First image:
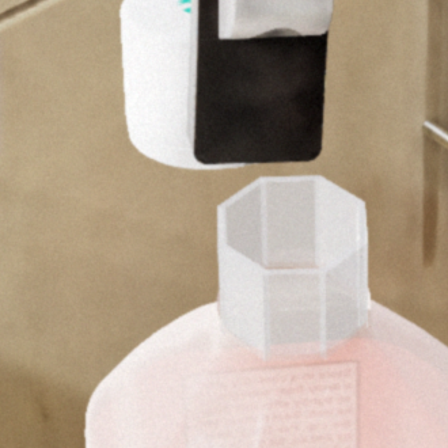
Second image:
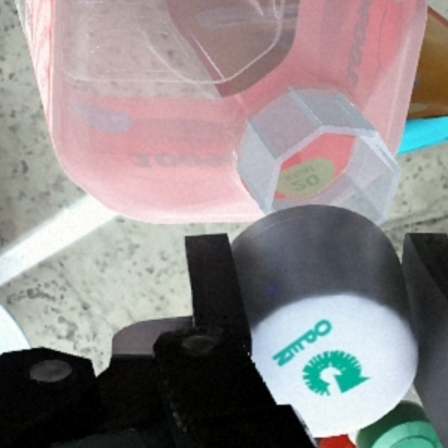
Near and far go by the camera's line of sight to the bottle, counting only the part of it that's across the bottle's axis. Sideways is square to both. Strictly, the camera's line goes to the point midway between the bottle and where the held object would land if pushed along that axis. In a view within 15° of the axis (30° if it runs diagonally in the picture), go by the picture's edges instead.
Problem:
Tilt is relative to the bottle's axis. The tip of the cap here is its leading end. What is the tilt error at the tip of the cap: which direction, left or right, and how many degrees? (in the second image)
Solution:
Right, 10°

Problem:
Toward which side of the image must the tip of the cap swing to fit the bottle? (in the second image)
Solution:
Left

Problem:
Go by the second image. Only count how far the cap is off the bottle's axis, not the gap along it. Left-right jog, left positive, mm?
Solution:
-13 mm

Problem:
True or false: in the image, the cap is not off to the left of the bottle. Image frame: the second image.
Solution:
False

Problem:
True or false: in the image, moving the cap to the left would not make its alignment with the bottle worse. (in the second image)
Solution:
False

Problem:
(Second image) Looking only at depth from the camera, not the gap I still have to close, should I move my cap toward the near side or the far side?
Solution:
Toward the near side.

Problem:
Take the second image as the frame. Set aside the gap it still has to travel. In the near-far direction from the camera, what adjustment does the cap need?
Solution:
Move it nearer the camera.
